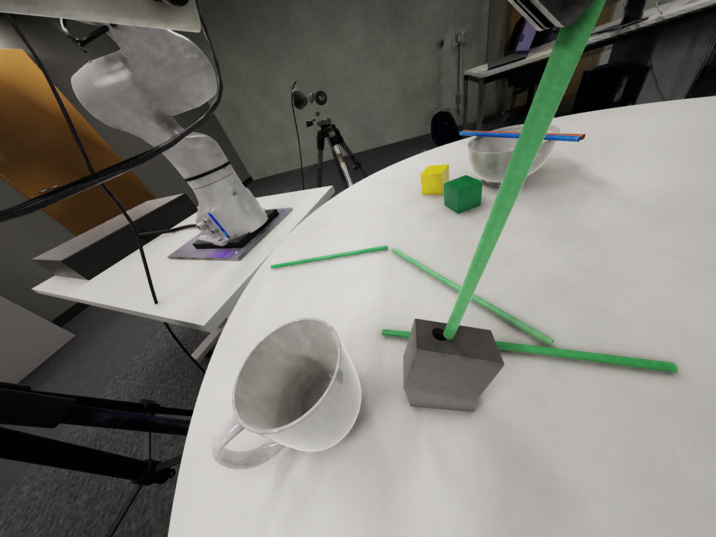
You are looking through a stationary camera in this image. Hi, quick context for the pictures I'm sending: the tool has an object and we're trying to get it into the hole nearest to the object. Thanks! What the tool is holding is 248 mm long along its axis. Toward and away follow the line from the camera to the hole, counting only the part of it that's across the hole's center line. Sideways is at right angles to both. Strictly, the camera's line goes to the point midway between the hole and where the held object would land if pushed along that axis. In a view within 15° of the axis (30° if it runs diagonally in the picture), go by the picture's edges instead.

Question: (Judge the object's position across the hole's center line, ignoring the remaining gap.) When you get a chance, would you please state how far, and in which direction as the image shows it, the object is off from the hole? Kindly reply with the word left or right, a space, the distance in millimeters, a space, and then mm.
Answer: right 5.7 mm

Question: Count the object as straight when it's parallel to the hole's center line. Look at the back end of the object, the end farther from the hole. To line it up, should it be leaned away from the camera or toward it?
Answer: Away
